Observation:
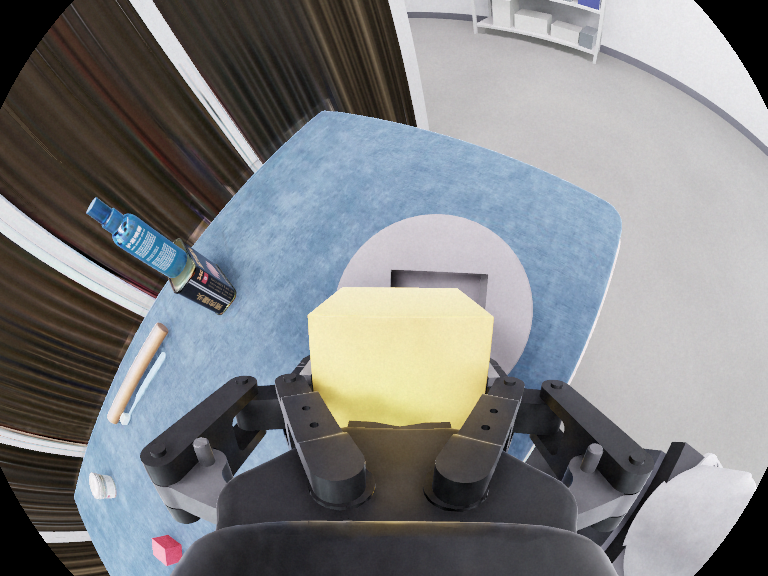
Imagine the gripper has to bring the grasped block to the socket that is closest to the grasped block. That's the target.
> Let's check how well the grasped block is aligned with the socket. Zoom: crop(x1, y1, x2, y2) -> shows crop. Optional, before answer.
crop(300, 160, 590, 450)
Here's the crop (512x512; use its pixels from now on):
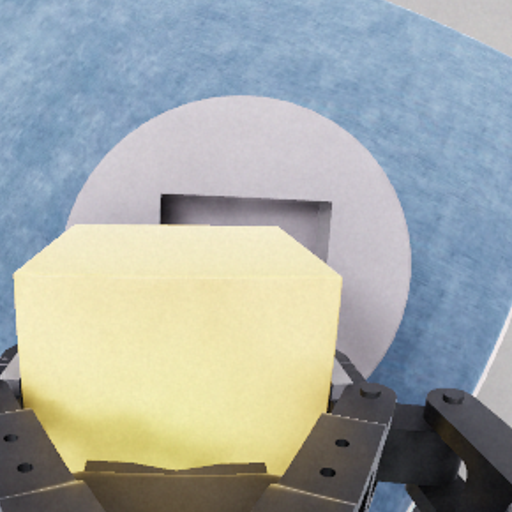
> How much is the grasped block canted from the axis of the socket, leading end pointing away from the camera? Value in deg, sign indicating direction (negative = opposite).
0
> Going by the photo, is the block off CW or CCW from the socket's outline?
It's off 2° CCW.
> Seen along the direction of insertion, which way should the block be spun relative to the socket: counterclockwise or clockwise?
It should be spun clockwise.
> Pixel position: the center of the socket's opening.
(242, 283)
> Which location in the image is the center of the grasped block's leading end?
(175, 323)
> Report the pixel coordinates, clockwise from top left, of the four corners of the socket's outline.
(159, 193), (332, 201), (314, 363), (153, 359)
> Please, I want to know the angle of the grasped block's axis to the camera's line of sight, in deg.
20°
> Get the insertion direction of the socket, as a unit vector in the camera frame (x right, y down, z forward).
[0.05, -0.15, 0.99]
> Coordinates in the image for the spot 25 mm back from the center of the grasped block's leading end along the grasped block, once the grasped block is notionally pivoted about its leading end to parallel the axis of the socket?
(174, 350)
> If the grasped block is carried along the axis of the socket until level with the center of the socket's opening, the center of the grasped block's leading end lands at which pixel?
(175, 298)
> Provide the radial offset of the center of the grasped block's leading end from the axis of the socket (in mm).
28 mm
